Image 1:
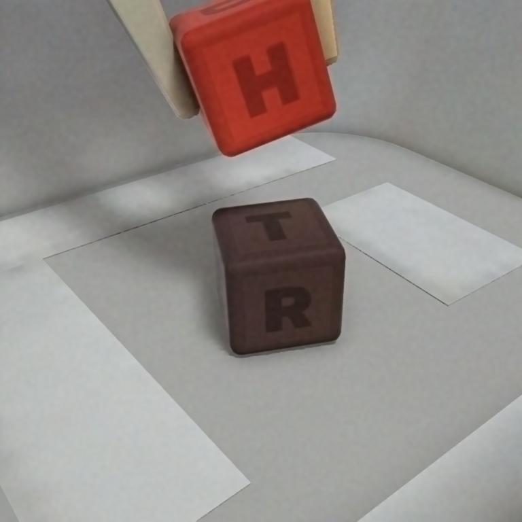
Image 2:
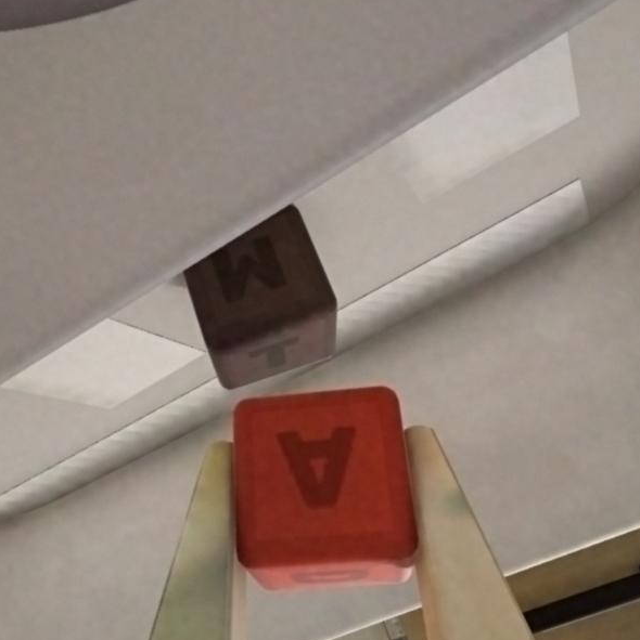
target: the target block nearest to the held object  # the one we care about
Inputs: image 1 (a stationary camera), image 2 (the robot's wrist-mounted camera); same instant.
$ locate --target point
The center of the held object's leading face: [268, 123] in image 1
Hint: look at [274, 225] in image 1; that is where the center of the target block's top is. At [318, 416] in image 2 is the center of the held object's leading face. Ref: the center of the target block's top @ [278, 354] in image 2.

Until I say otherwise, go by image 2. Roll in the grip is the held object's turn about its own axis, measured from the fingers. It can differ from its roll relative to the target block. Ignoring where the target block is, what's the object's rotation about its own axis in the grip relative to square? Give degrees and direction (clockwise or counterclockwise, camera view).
2° counterclockwise
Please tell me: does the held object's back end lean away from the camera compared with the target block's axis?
No
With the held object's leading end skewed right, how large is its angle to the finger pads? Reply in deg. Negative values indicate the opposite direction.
0
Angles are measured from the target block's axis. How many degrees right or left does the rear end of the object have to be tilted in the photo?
15° right.
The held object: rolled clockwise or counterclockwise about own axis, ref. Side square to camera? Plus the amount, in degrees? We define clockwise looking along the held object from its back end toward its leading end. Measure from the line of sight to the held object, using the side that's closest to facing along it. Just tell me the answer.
Counterclockwise, 2 degrees
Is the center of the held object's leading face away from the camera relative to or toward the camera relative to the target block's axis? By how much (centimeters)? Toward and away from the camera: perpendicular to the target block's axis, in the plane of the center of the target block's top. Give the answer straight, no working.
Toward, 1.70 cm
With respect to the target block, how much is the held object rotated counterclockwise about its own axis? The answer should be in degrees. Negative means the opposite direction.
3
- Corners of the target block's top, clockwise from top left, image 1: [212, 206], [314, 194], [345, 247], [228, 263]
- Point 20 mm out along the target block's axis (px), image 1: [273, 162]
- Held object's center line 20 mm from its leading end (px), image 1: [247, 56]
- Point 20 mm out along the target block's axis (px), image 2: [304, 424]
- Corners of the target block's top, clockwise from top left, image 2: [211, 349], [338, 307], [335, 358], [227, 394]
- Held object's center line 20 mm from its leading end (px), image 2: [325, 505]
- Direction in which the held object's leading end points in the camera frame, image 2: [-0.04, -0.87, 0.49]
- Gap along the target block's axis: 2.46 cm
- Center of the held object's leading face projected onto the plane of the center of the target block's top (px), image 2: [283, 323]
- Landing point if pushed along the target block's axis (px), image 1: [270, 197]
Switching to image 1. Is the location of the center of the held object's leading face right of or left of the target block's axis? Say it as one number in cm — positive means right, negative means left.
-0.13
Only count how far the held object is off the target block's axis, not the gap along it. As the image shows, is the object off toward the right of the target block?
No
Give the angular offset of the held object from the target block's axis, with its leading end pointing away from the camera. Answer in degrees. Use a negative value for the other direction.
0
